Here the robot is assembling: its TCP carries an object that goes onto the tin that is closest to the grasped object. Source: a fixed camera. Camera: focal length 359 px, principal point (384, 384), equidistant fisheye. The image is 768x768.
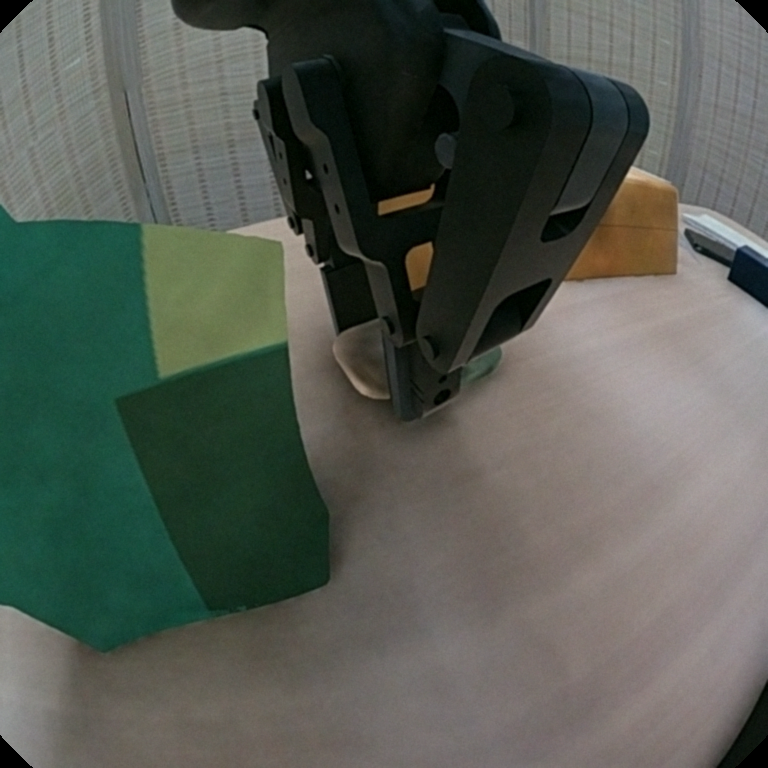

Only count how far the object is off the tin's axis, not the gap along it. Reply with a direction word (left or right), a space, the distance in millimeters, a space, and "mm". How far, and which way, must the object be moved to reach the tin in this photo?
right 10.7 mm

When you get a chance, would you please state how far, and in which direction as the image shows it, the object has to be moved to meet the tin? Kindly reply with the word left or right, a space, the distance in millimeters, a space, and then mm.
right 10.7 mm

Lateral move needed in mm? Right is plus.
10.7 mm

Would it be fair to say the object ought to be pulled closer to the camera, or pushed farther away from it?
pushed
